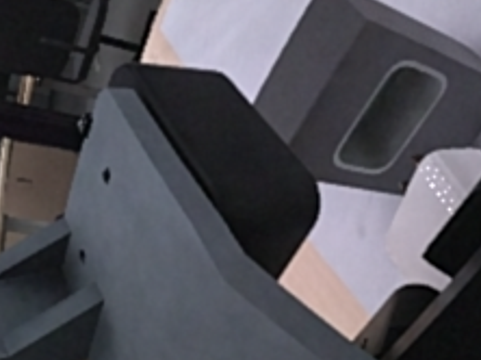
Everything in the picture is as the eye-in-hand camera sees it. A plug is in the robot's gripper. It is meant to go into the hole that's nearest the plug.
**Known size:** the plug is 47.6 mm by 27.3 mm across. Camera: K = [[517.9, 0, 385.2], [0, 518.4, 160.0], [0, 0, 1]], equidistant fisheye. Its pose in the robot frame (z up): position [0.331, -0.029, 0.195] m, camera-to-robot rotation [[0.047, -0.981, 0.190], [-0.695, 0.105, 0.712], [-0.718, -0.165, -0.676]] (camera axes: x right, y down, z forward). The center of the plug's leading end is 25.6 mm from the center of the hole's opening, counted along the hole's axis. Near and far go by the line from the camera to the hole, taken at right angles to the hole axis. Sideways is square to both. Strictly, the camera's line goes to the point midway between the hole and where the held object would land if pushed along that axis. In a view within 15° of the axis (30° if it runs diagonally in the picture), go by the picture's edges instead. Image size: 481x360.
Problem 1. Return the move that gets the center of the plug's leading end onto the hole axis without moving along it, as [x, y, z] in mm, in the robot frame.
[2.7, -2.9, -2.7]
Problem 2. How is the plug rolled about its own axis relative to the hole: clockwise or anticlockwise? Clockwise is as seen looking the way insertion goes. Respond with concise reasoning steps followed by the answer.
Across its leading end, its midline runs from (403, 169) to (416, 168)
Matched to the hole, that would run from (404, 167) to (415, 170)
So it's rolled about 16° anticlockwise
=> Anticlockwise
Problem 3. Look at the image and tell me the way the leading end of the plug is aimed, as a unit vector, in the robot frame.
[0.73, 0.68, -0.03]
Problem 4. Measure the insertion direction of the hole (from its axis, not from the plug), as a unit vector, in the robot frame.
[0.73, 0.69, 0.00]
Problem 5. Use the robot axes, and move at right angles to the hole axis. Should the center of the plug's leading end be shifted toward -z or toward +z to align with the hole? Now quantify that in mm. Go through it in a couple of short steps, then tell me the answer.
Move to the right ≈ 4.7 mm, along [0.61, -0.65, -0.45]
Move further from the camera ≈ 0.6 mm, along [-0.31, 0.33, -0.89]
z: 4.7 × -0.45 + 0.6 × -0.89 = -2.6 mm
=> -z, 2.6 mm
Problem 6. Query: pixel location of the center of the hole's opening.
(390, 121)
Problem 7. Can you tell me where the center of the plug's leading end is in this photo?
(410, 168)
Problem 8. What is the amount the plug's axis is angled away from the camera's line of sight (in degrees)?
53°
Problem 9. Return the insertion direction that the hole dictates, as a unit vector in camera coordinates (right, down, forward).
[-0.44, -0.64, 0.63]
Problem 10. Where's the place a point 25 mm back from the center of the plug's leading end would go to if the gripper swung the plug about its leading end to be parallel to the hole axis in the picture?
(444, 216)
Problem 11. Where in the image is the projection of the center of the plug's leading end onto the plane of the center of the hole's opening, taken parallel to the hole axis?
(380, 127)
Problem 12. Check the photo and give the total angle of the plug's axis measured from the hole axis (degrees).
2°
